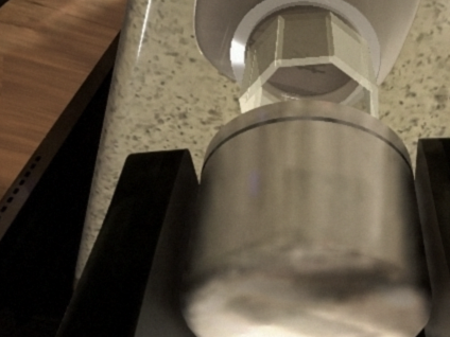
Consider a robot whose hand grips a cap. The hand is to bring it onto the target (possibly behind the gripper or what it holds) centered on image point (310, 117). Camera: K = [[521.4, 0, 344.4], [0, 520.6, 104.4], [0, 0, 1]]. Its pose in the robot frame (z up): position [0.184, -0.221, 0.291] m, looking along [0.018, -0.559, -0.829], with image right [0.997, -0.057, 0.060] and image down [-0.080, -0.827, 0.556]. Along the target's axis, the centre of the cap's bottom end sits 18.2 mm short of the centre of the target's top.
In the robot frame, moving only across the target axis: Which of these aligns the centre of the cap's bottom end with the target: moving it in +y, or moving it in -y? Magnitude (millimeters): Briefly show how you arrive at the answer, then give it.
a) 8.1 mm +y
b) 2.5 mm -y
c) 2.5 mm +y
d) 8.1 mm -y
Move right ≈ 0.3 mm, along [1.00, -0.09, 0.00]
Move away from the camera ≈ 2.5 mm, along [-0.09, -1.00, 0.00]
y: 0.3 × -0.09 + 2.5 × -1.0 = -2.5 mm
=> b
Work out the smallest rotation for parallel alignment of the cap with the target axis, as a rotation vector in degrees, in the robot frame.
[-9, 1, 0]
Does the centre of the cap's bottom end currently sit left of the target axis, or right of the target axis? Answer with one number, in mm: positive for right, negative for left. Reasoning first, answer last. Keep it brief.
Leading end at [308, 173], target at [310, 117]
Gap along the axis ≈ 18.2 mm
Pushed straight on, it lands at [308, 106]
Its miss has a component of 1.7 px left
Scale that way ≈ 5.56 px/mm
Offset = 1.7 / 5.56 = 0.3 mm
=> -0.3
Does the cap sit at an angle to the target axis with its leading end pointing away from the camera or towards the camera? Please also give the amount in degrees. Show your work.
If it were straight, the cap would be seen about 41° from end-on
It's seen about 50° from end-on
Its rear end leans 50 - 41 = 9° away from the camera, so its leading end points towards the camera
=> Towards, 9°
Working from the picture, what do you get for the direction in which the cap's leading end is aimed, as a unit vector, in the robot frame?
[0.03, 0.15, -0.99]
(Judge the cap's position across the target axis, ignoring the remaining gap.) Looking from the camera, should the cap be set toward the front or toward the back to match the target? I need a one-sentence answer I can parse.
It should be set toward the back.
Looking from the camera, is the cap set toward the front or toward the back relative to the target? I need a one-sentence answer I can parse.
It is set toward the front.
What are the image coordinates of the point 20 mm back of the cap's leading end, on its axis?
[307, 300]
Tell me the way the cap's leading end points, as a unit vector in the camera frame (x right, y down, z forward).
[-0.04, -0.67, 0.74]
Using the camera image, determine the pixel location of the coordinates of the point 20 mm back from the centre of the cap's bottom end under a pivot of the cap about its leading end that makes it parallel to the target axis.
[309, 286]
